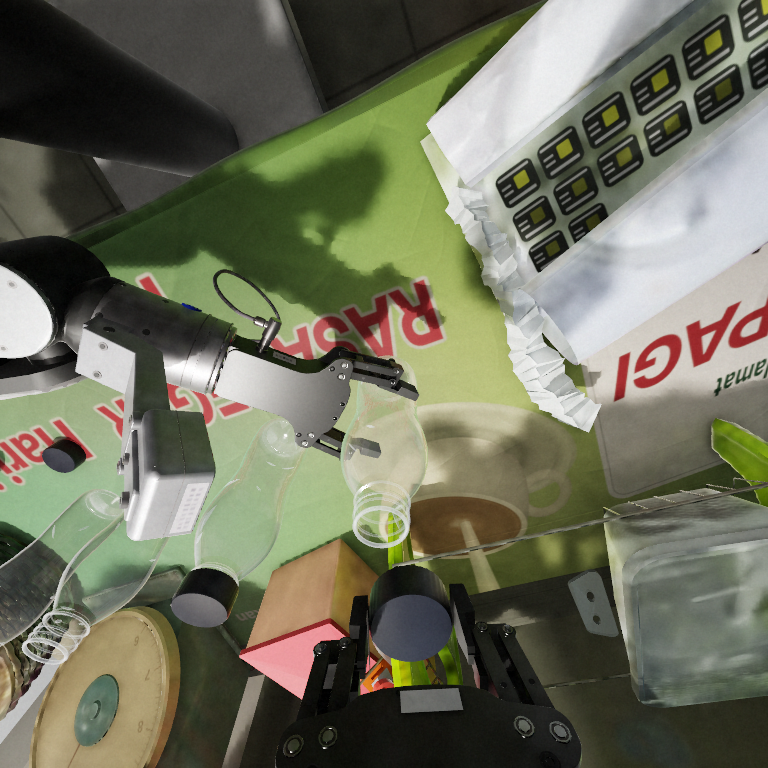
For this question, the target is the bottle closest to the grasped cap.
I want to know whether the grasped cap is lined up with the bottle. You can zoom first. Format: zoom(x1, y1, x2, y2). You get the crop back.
zoom(310, 510, 500, 700)
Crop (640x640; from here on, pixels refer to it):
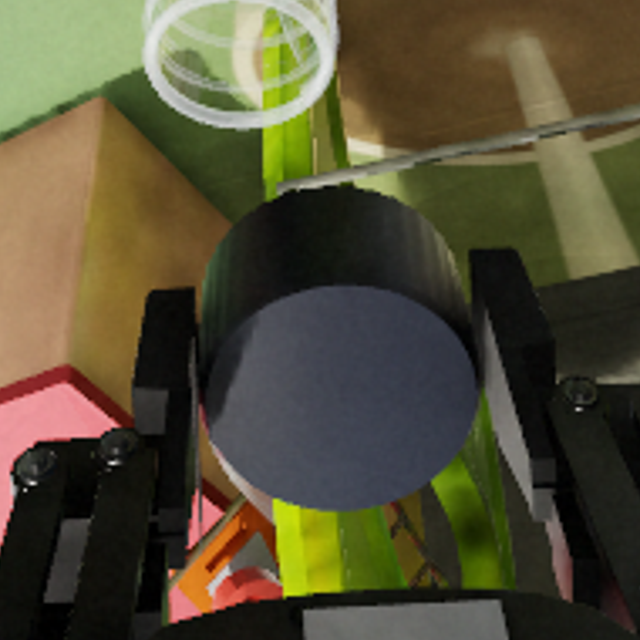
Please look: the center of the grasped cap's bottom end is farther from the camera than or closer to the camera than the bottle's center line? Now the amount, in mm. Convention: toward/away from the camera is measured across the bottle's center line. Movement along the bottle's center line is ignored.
15.1 mm farther
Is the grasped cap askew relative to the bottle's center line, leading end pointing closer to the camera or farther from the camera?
Farther
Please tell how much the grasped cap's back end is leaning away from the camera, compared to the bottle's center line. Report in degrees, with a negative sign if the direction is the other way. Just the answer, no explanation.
-13.7
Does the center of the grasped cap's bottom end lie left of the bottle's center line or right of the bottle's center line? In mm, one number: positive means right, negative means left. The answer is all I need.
14.9
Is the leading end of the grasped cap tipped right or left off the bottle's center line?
Left
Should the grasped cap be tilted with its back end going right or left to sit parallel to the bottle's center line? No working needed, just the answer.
Left
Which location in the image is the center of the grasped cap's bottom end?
(330,297)
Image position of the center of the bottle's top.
(238,64)
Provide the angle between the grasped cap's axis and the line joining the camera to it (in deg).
43.9
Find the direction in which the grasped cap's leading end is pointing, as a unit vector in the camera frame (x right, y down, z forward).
[-0.02, -0.20, 0.98]
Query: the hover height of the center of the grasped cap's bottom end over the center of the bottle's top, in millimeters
30.9
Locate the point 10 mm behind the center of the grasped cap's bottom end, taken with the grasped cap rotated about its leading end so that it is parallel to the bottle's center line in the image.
(333,365)
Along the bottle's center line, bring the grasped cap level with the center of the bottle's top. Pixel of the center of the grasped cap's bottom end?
(323,126)
